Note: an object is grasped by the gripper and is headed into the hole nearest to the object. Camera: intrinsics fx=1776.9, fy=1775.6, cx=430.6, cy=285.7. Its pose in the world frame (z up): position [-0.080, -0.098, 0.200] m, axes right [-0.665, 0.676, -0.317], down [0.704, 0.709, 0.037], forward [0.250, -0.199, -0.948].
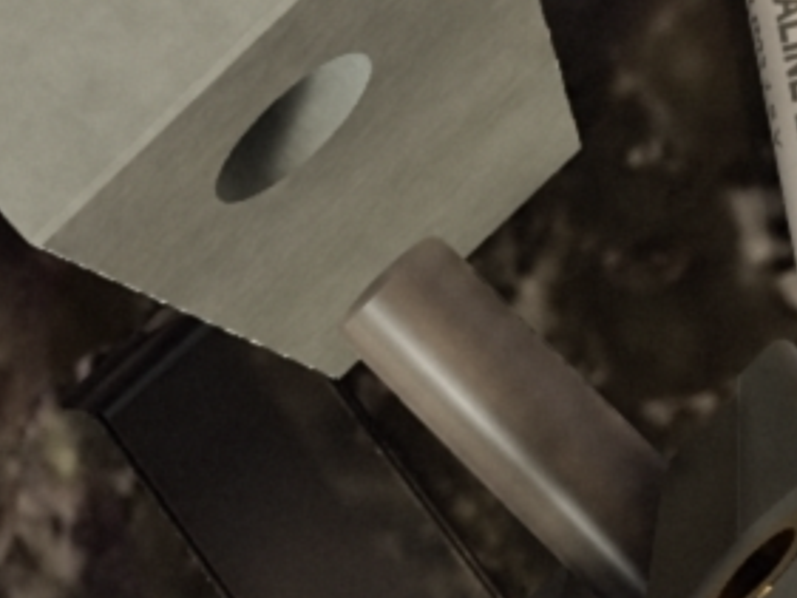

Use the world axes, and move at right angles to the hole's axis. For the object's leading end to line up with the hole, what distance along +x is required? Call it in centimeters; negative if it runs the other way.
-0.3
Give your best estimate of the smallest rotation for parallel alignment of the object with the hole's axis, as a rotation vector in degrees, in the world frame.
[5, 0, 0]
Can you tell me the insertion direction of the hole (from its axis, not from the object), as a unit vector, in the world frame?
[0.00, -1.00, 0.00]
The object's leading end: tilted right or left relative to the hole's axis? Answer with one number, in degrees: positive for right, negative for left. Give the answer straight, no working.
-1
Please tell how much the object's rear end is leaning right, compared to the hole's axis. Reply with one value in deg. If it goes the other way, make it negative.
1
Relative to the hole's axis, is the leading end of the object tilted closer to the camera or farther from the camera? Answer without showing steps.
Closer
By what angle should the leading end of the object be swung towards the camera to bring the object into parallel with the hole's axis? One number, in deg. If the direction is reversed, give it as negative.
-5
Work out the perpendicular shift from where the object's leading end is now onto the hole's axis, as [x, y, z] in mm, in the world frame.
[-3.5, 0.0, 2.0]
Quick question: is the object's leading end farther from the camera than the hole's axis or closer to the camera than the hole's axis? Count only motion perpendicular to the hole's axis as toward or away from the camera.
Farther
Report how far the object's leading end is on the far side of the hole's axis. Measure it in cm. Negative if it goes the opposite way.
0.3
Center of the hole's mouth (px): (294, 129)
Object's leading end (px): (382, 279)
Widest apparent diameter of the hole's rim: 206 px
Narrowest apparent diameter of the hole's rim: 65 px
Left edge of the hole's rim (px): (219, 200)
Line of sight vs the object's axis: 82°
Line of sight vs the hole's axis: 72°
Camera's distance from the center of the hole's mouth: 12.9 cm
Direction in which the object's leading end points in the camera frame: [-0.70, -0.70, 0.11]
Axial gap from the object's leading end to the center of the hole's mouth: 1.2 cm
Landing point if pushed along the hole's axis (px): (274, 164)
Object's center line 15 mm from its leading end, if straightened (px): (525, 429)
